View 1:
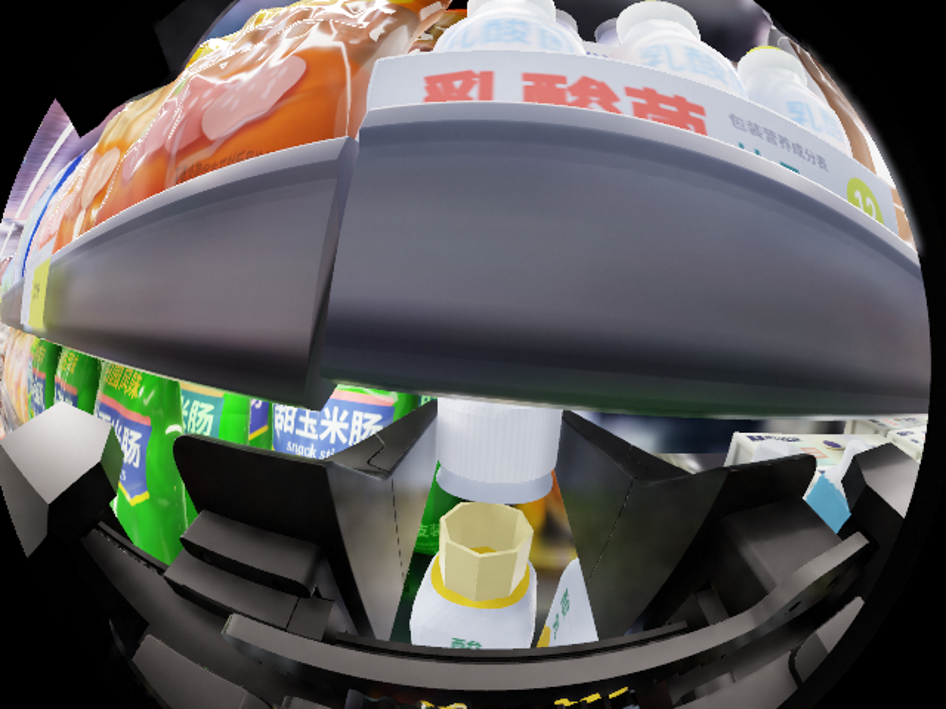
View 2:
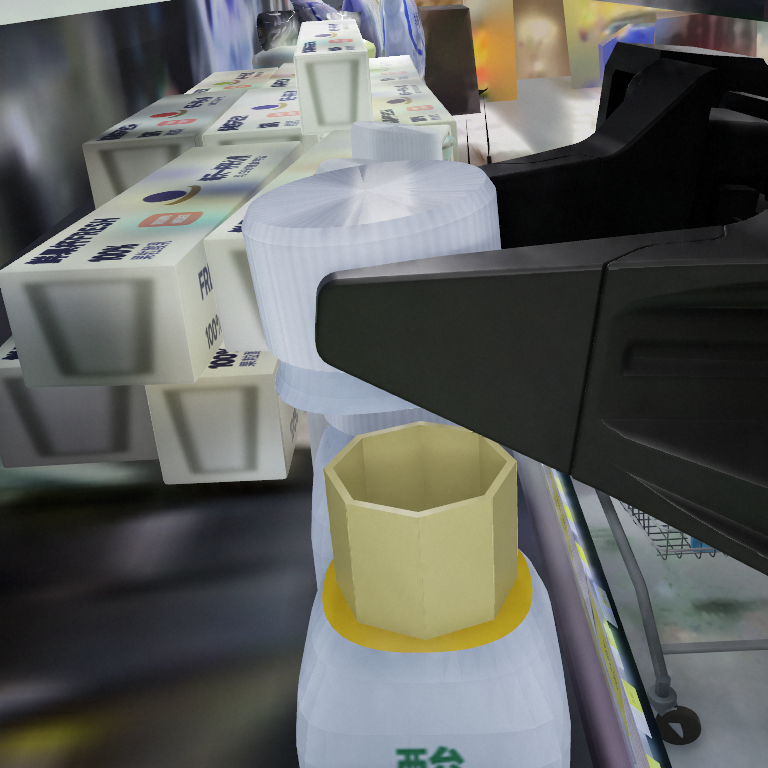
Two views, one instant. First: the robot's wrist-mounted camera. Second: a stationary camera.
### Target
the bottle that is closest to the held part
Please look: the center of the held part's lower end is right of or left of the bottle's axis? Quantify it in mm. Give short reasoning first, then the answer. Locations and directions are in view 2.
Lower end at (390, 357), bottle at (419, 464)
Gap along the axis ≈ 18.8 mm
Pushed straight on, it lands at (398, 463)
Its miss has a component of 20.6 px left
Scale that way ≈ 6.13 px/mm
Offset = 20.6 / 6.13 = 3.4 mm
Answer: left, 3.4 mm
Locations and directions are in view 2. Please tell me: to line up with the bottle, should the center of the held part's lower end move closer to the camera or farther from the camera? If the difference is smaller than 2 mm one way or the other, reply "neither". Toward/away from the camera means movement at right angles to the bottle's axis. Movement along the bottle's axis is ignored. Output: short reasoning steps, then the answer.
View 2: lower end at (390, 357), bottle at (419, 464)
View 1: lower end at (495, 474), bottle at (486, 525)
Let g be the gap along the axis, d the offset away from view 2's camera, and s the offset to the right in view 2
s ≈ -3.4 mm
In view 2 it looks 16.8 mm out along the axis: 0.87 g + 0.49 d + 0.01 s = 16.8
In view 1 it looks 1.1 mm across the axis (right is positive): 1.0 d - 0.01 s = 1.1
Solving: g = 18.7 mm, d = 1.1 mm
Answer: neither
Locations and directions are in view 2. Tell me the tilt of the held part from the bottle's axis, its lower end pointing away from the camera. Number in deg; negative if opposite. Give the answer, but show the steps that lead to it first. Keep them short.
If it were straight, the held part would be seen about 67° from end-on
It's seen about 66° from end-on
Its upper end leans 67 - 66 = 1° closer to the camera, so its lower end points farther from the camera
Answer: 1
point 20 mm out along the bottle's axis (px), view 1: (491, 475)
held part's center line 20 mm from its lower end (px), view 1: (499, 414)
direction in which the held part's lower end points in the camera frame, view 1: [-0.05, 0.99, 0.11]
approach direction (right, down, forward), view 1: [-0.06, 0.98, 0.18]
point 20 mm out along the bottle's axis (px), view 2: (412, 351)
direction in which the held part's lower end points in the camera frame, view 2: [0.14, 0.89, 0.43]
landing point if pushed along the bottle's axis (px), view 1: (490, 520)
